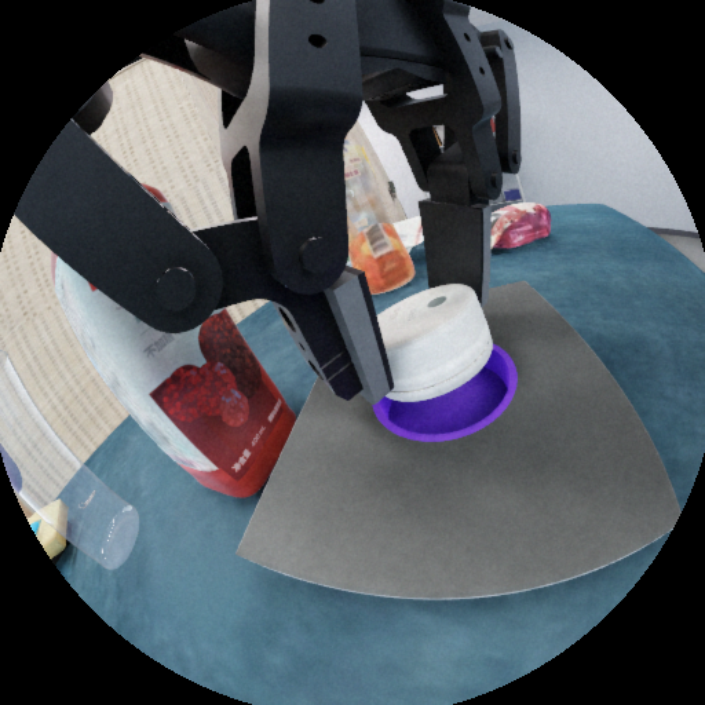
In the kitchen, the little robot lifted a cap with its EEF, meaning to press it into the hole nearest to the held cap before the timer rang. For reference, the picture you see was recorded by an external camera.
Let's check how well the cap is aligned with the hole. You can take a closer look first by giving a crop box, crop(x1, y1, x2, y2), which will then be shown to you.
crop(340, 310, 560, 530)
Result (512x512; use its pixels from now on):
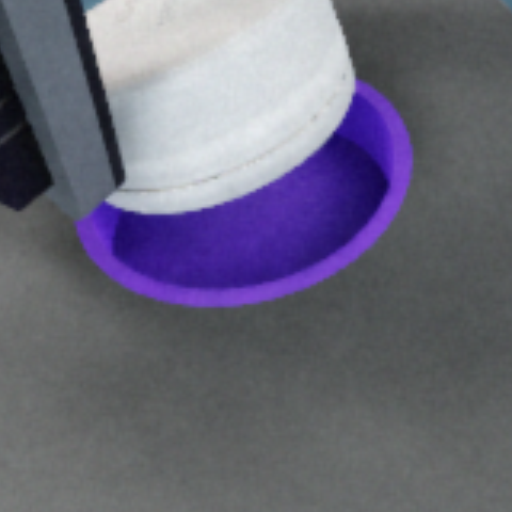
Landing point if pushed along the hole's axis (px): (222, 135)
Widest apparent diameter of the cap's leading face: 285 px
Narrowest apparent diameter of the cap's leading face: 142 px
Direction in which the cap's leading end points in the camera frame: [0.49, 0.81, 0.32]
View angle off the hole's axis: 50°
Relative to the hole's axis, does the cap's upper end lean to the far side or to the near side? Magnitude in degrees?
Far side, 7°
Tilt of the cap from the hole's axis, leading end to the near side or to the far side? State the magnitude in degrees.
Near side, 7°
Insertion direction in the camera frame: [0.39, 0.80, 0.46]
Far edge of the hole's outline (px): (215, 80)
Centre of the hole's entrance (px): (237, 161)
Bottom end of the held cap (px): (217, 115)
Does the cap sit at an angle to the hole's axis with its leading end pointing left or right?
Right
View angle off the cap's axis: 62°
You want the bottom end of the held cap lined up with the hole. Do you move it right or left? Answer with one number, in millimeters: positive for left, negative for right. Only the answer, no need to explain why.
-1.2
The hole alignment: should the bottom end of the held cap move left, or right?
Right
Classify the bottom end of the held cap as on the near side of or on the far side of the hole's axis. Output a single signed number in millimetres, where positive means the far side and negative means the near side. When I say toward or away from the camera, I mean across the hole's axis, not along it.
6.4
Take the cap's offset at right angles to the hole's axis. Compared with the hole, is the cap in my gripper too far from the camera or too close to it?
It's too far from the camera.
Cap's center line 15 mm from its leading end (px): (174, 22)
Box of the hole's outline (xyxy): [90, 71, 394, 288]
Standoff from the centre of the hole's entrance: 3.7 mm
